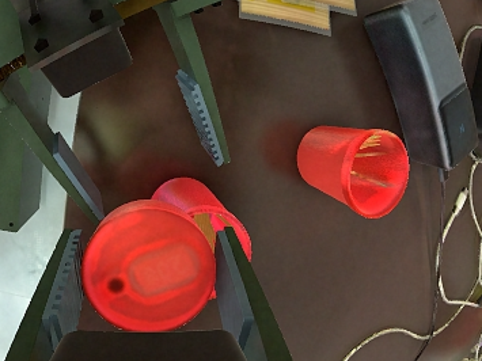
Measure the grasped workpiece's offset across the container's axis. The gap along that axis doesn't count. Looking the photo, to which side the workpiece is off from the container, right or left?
Left

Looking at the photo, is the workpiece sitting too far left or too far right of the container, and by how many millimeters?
Too far left, 24 mm

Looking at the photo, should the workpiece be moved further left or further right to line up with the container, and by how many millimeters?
Further right, 24 mm

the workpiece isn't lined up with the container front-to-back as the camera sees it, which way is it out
forward, toward the camera

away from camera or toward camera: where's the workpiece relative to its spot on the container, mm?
toward camera, 11 mm

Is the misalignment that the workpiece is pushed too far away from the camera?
No

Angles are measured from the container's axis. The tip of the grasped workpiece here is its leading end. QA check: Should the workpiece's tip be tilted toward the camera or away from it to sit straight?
The tip should be tilted 9° toward the camera.

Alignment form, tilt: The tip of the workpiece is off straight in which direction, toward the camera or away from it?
The tip is off straight by 9° away from the camera.

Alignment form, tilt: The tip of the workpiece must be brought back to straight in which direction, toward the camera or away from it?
The tip must be brought back 9° toward the camera.
